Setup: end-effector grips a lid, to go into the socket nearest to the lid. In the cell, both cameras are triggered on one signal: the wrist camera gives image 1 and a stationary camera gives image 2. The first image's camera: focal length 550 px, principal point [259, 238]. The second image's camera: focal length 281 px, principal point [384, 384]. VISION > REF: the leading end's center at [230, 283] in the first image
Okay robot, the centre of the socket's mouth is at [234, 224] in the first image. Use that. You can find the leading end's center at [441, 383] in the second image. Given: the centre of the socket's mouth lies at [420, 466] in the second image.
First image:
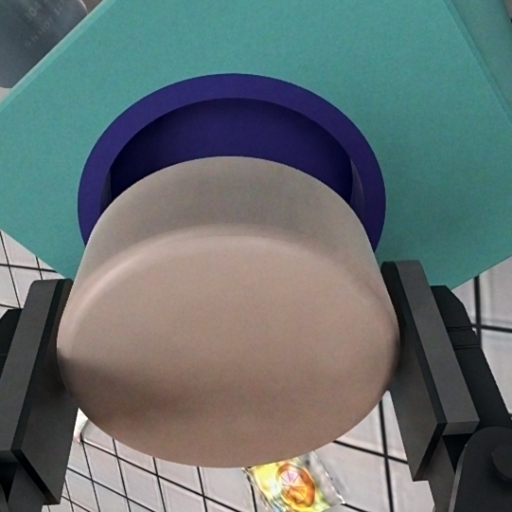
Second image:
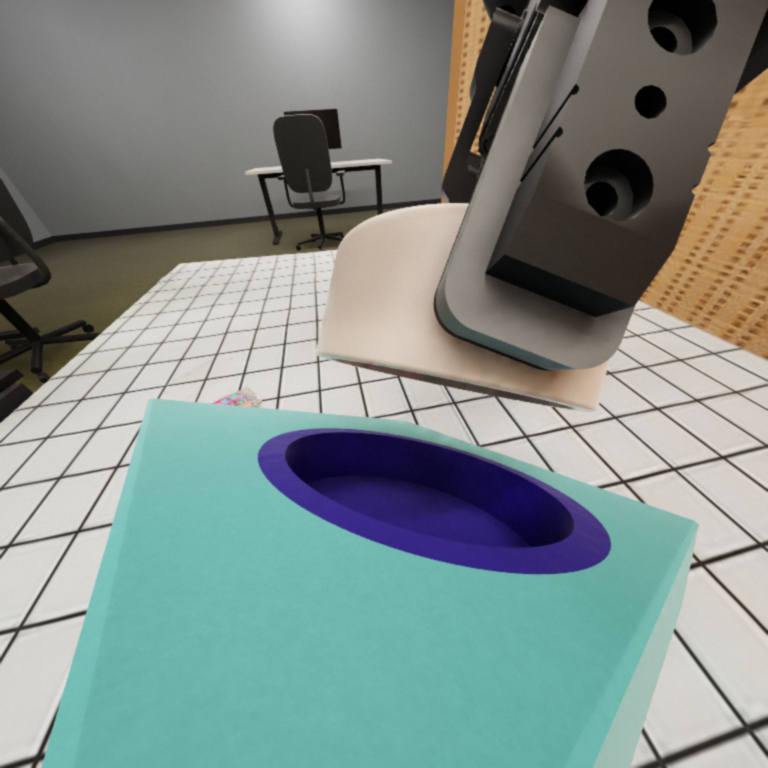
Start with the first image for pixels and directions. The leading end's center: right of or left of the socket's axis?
left
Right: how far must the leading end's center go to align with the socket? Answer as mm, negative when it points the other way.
1.3
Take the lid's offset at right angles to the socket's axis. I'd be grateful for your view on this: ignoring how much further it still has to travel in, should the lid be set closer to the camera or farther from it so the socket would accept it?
closer
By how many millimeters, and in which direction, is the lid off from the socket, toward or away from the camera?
1.1 mm away from the camera
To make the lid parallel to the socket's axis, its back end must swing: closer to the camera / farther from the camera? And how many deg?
1° closer
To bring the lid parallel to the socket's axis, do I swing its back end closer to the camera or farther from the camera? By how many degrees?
1° closer
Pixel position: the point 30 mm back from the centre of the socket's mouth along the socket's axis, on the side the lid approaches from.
[236, 302]
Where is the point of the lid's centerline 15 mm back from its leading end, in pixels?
[231, 331]
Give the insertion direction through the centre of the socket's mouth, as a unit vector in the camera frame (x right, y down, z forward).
[-0.06, -0.57, 0.82]
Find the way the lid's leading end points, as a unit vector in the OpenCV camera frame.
[-0.05, -0.58, 0.81]
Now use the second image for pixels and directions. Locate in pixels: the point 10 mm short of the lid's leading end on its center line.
[450, 344]
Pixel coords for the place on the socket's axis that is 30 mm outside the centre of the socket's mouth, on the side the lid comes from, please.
[442, 353]
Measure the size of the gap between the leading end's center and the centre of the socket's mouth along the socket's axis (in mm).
22.4
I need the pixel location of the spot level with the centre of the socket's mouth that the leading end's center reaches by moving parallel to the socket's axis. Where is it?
[424, 469]
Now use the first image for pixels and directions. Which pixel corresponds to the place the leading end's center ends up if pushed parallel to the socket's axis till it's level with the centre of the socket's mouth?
[229, 228]
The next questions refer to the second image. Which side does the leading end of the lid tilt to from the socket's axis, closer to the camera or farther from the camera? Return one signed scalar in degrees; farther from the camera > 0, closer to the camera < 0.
0
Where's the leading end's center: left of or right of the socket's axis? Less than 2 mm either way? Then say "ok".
ok
